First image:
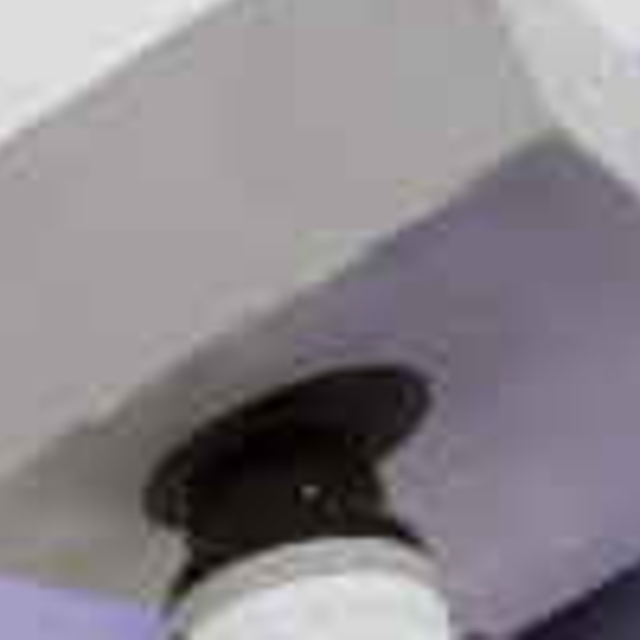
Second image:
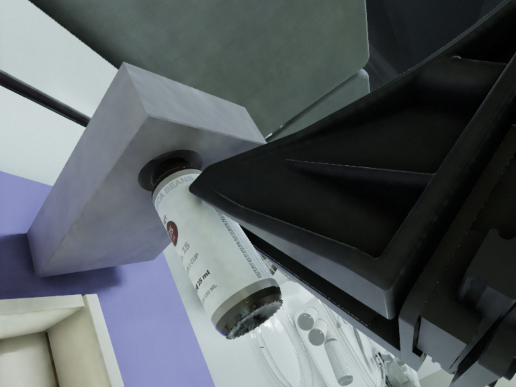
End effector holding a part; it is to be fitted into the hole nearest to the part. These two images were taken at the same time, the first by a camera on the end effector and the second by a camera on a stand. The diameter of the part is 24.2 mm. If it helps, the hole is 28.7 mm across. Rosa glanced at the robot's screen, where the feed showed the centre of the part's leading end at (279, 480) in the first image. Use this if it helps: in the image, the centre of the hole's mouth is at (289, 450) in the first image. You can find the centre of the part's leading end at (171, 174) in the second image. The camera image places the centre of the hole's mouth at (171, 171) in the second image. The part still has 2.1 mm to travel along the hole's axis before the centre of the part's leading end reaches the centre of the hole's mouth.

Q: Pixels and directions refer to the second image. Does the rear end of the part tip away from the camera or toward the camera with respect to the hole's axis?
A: toward
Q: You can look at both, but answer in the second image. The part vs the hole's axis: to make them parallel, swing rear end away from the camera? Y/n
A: yes
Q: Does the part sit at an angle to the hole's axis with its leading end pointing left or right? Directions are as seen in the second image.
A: left
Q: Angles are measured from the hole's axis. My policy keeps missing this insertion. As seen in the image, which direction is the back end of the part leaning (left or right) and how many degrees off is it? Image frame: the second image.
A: Right, 4 degrees
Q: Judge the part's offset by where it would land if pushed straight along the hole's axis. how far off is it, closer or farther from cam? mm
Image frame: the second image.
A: closer, 1.6 mm
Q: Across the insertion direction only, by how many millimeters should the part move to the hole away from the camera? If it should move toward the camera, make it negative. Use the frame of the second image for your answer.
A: +1.6 mm
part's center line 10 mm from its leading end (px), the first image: (299, 600)
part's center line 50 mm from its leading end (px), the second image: (225, 268)
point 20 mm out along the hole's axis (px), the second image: (188, 209)
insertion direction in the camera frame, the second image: [-0.46, -0.80, 0.39]
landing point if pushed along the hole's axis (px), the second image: (169, 170)
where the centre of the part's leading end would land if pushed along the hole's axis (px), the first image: (272, 456)
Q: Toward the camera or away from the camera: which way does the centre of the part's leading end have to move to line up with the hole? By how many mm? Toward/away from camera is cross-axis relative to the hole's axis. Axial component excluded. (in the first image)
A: away, 0.2 mm
